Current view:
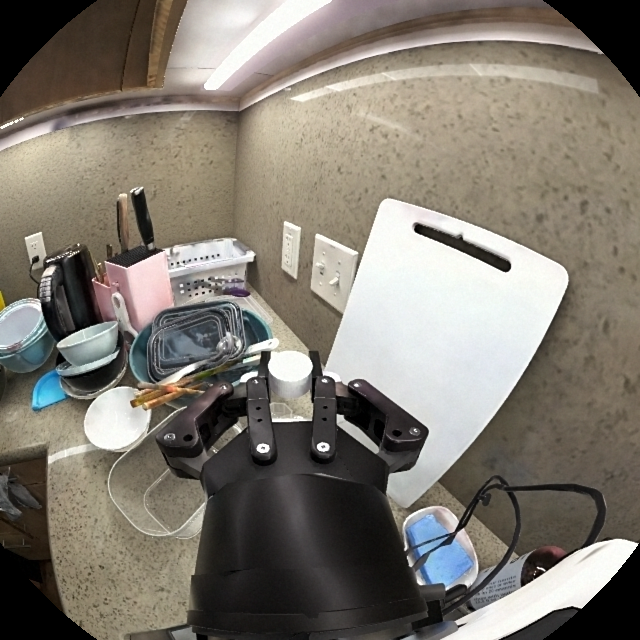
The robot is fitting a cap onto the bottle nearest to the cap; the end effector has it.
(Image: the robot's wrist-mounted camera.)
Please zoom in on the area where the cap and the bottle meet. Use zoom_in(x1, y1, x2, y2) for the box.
zoom_in(230, 350, 330, 450)
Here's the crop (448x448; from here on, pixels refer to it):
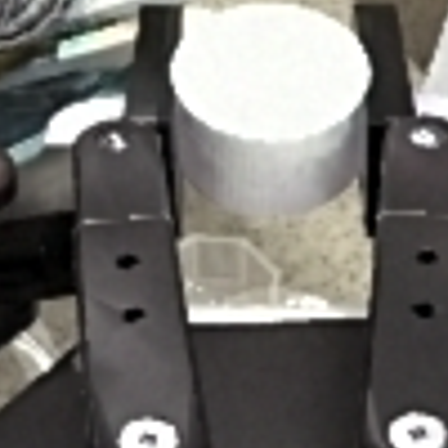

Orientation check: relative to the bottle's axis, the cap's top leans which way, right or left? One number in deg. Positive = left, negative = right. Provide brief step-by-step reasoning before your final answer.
Leading end at (270,143)
10 mm back along its center line: (270,99)
If it were straight, that would be at (272,98)
The difference has a component of 2.1 px left
At about 6.54 px/mm, that's 2.1 / 6.54 = 0.3 mm
Its top leans asin(0.3 / 10) = 2° that way, so its leading end points right
Answer: 2

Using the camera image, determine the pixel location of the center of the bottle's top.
(212,285)

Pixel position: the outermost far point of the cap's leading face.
(270,77)

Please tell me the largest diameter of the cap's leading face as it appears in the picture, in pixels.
191 px

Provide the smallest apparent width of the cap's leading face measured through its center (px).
139 px

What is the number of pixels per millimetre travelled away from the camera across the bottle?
4.4

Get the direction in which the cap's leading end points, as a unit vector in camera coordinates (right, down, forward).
[-0.07, 0.83, 0.56]

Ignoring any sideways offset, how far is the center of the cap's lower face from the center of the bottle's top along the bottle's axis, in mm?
34.6 mm

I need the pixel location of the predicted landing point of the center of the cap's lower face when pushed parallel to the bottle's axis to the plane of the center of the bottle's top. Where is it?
(265,276)
